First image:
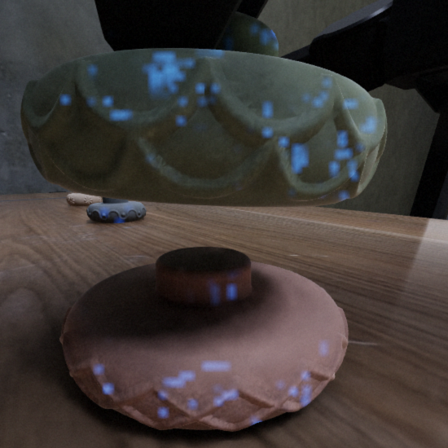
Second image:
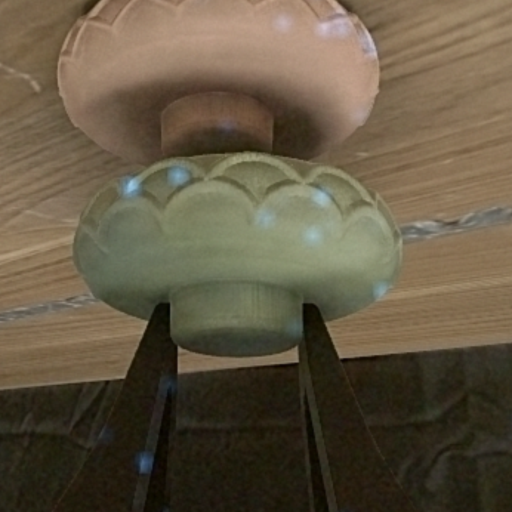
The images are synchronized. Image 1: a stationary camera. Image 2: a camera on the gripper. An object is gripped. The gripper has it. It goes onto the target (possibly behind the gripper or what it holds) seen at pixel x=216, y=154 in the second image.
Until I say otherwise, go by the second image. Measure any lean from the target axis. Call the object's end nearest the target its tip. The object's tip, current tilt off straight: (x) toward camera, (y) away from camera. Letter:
y
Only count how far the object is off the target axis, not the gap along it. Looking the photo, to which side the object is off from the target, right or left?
Right
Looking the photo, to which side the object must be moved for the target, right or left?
Left
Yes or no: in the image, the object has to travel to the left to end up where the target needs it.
Yes
